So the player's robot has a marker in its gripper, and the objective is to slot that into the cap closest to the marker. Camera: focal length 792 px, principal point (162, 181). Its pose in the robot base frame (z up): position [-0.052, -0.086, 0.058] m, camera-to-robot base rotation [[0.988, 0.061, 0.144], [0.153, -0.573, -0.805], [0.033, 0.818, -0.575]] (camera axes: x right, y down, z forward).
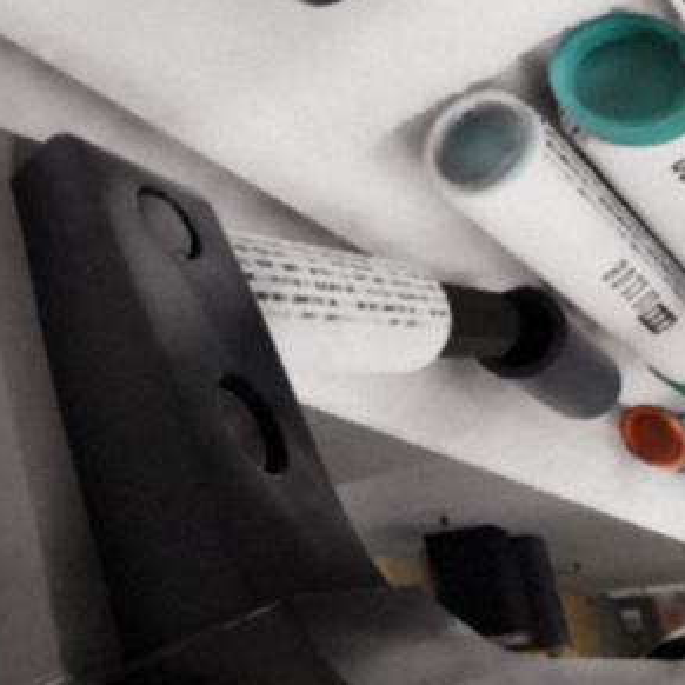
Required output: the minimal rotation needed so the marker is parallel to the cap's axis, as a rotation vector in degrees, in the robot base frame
[-10, -12, -4]

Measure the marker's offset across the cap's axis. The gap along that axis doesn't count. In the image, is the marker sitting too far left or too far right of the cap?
Left

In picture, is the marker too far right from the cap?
No

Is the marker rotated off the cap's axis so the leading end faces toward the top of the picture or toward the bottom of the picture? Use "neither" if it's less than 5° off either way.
up

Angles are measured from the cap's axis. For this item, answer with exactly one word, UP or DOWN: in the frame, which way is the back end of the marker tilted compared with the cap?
DOWN

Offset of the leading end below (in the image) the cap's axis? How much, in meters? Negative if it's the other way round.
+0.0006

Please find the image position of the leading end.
(485, 324)

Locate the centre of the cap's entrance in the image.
(516, 331)

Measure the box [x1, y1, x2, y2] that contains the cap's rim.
[479, 295, 555, 367]

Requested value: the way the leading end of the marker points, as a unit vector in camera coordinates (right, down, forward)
[0.67, 0.16, 0.72]

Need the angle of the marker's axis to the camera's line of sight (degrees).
20°

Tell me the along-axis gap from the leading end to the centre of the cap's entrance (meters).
0.0091 m

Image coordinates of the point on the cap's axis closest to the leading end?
(499, 317)

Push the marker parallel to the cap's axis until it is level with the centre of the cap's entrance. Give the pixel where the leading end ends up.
(503, 337)

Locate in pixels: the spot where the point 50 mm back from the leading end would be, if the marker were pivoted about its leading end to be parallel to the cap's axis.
(362, 229)
